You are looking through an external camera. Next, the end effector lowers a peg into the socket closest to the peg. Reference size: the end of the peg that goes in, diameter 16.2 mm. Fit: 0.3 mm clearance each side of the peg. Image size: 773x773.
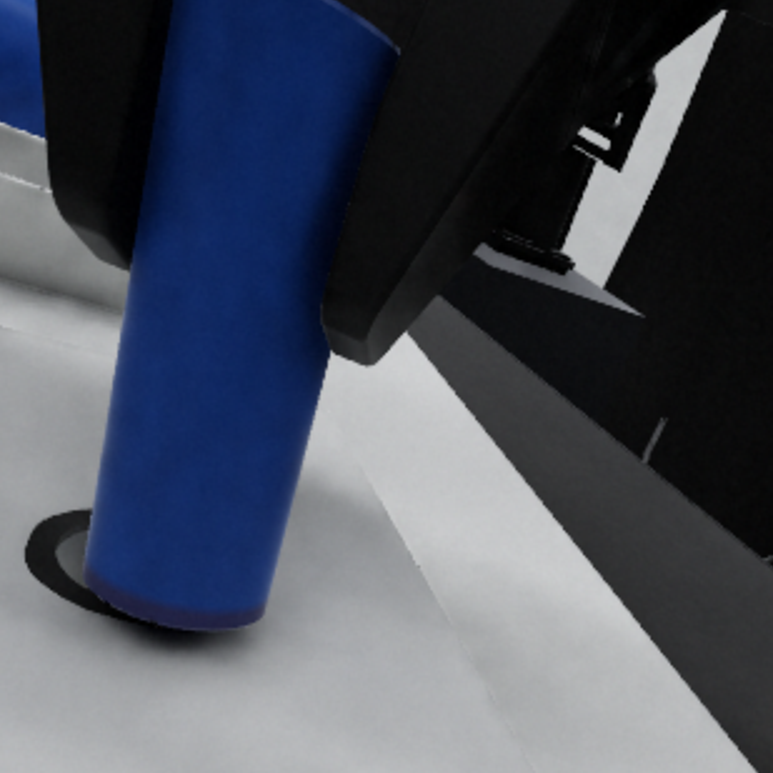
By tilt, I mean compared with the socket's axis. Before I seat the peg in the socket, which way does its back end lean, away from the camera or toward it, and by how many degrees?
Away from the camera, by 9 degrees.

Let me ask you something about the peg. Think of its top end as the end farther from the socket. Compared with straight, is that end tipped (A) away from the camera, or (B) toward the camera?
A

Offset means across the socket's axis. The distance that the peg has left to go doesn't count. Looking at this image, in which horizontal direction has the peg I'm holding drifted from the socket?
To the right.

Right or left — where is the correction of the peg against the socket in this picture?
Left

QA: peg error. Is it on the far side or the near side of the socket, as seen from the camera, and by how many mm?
Near side, 8.2 mm
